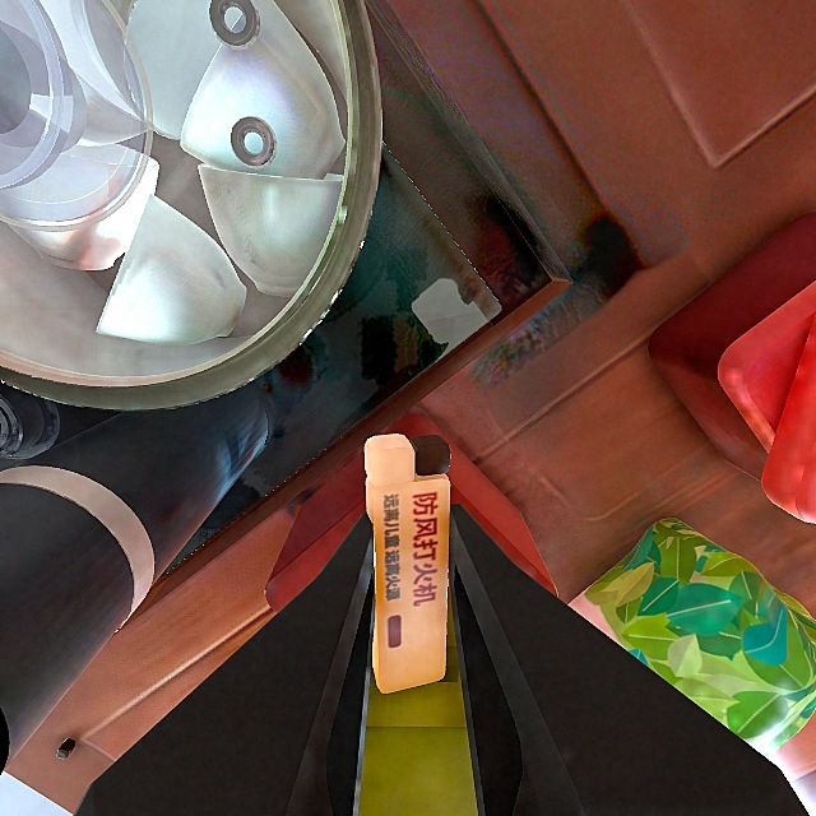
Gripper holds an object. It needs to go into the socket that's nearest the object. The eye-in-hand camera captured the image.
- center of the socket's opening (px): (426, 663)
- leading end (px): (408, 674)
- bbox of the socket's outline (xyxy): [388, 645, 467, 682]
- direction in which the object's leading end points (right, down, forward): [0.01, 0.95, 0.30]
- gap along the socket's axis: 1.2 mm
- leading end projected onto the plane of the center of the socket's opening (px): (408, 677)
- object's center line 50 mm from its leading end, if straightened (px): (412, 522)
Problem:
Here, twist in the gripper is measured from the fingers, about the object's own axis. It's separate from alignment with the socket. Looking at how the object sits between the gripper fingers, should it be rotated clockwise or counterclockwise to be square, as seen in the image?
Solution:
Clockwise
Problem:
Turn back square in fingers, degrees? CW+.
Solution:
+14°
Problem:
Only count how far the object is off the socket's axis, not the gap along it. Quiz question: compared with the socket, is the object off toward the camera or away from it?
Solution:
Toward it
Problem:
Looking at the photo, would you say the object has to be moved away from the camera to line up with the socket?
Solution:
Yes
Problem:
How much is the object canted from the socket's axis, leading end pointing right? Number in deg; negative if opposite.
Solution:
1
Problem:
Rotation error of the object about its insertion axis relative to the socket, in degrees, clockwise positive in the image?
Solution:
-15
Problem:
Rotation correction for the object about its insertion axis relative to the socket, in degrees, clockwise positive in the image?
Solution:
+15
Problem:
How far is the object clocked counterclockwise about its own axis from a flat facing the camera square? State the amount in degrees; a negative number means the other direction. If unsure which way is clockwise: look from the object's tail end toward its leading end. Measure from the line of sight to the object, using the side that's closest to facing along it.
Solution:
15
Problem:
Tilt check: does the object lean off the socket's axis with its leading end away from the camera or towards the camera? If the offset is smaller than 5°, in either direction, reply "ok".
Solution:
ok
